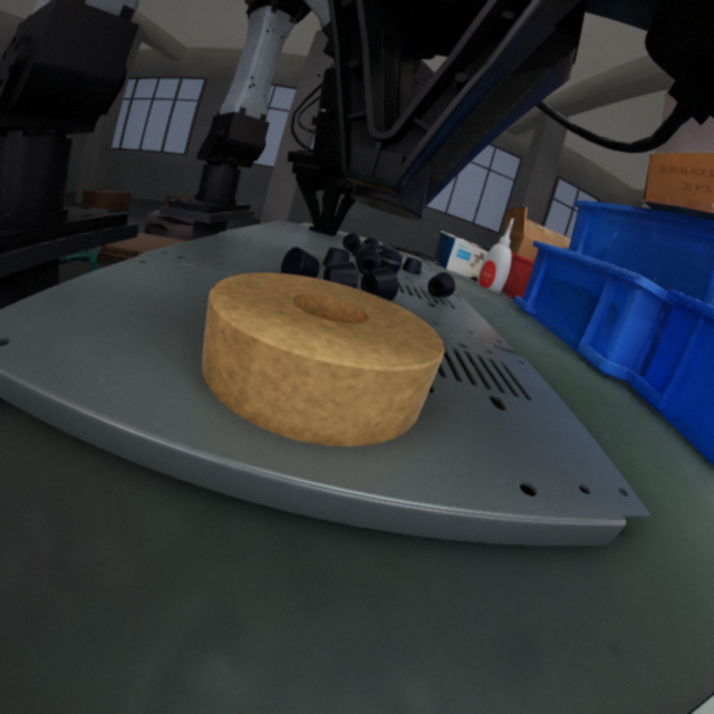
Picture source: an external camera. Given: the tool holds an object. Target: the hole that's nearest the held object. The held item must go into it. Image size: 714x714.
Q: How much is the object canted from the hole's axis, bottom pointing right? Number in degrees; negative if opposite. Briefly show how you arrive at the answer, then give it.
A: Bottom at (385, 207)
10 mm back along its center line: (398, 171)
If it were straight, that would be at (397, 169)
The difference has a component of 1.8 px right
At about 4.14 px/mm, that's 1.8 / 4.14 = 0.4 mm
Its top leans asin(0.4 / 10) = 2° that way, so its bottom points left
=> -2

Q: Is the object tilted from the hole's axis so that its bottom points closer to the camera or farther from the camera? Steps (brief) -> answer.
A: If it were straight, the object would be seen about 91° from end-on
It's seen about 98° from end-on
Its top leans 98 - 91 = 7° farther from the camera, so its bottom points closer to the camera
=> closer

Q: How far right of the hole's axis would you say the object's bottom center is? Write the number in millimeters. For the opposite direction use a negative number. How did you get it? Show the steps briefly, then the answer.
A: Bottom at (385, 207), hole at (330, 308)
Gap along the axis ≈ 27.6 mm
Pushed straight in, it lands at (355, 311)
Its miss has a component of 24.6 px right
Scale that way ≈ 3.92 px/mm
Offset = 24.6 / 3.92 = 6.3 mm
=> 6.3
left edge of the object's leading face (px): (349, 196)
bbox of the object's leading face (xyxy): [349, 194, 421, 220]
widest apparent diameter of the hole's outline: 78 px
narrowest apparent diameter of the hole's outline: 23 px
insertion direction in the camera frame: [-0.27, 0.88, 0.39]
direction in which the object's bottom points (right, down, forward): [-0.31, 0.91, 0.28]
